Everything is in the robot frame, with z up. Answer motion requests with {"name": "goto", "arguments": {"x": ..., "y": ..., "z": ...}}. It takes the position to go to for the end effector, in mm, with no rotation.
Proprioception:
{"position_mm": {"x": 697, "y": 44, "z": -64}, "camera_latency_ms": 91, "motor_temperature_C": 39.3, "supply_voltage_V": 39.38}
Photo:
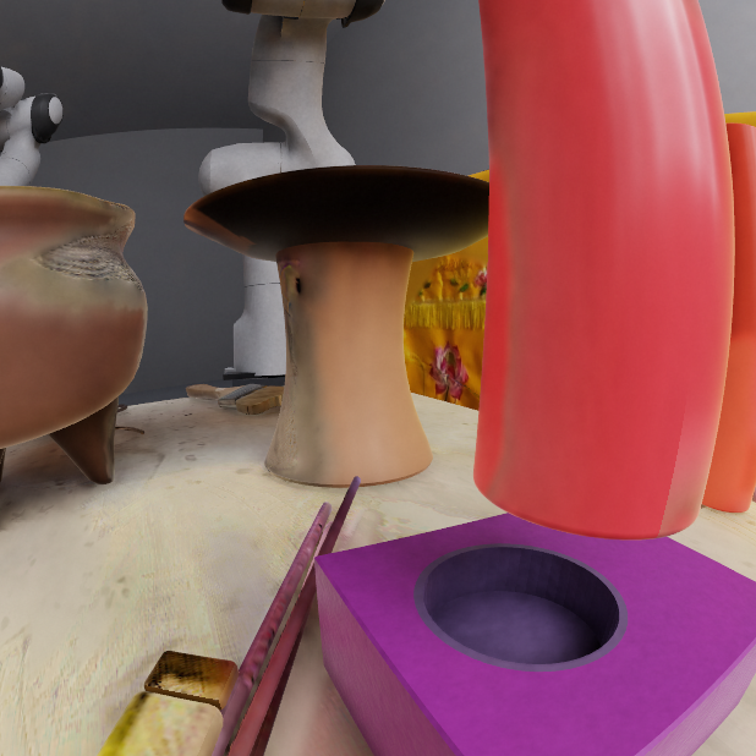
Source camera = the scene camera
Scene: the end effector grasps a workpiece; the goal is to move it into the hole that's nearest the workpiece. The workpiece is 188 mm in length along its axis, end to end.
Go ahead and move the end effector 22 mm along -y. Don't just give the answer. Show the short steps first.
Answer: Now at {"x": 697, "y": 44, "z": -64}
Move by {"x": 0, "y": -22, "z": 0}
x: 697 + 0 = 697
y: 44 - 22 = 22
z: -64 + 0 = -64
=> {"name": "goto", "arguments": {"x": 697, "y": 22, "z": -64}}
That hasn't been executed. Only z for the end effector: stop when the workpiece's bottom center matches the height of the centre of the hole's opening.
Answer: {"name": "goto", "arguments": {"x": 697, "y": 44, "z": -88}}
